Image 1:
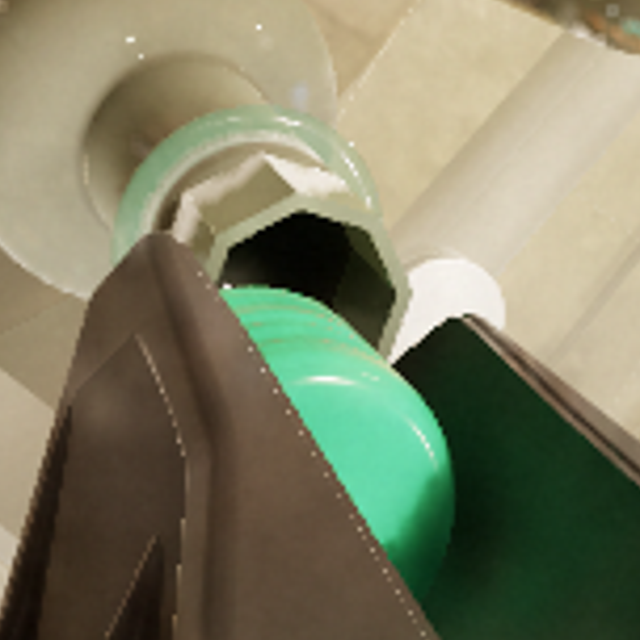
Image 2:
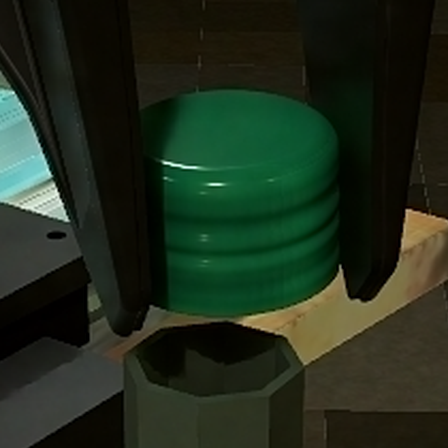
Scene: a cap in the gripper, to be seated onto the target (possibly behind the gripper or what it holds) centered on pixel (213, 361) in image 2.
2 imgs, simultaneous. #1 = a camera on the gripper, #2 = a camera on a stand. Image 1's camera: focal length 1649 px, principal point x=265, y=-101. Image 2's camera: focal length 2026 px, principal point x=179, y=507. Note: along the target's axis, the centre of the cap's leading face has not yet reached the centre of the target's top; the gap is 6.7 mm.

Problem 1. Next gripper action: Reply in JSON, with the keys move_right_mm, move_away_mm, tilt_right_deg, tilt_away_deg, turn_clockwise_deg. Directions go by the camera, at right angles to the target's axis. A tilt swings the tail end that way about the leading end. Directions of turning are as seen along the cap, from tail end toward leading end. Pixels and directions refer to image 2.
{"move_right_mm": -1.5, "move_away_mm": -10.9, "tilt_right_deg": 2, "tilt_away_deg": 3, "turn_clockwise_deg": 0}
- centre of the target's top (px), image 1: x=301, y=305
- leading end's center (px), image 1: x=237, y=439
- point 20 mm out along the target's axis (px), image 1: x=378, y=401
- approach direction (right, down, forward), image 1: [-0.26, -0.12, 0.96]
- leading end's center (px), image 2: x=227, y=264
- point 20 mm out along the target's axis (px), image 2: x=213, y=191
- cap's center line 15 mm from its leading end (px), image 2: x=224, y=142
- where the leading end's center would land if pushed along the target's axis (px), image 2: x=226, y=318
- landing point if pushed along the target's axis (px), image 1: x=217, y=405
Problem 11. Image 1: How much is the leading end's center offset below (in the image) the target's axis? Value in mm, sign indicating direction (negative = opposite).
8.1
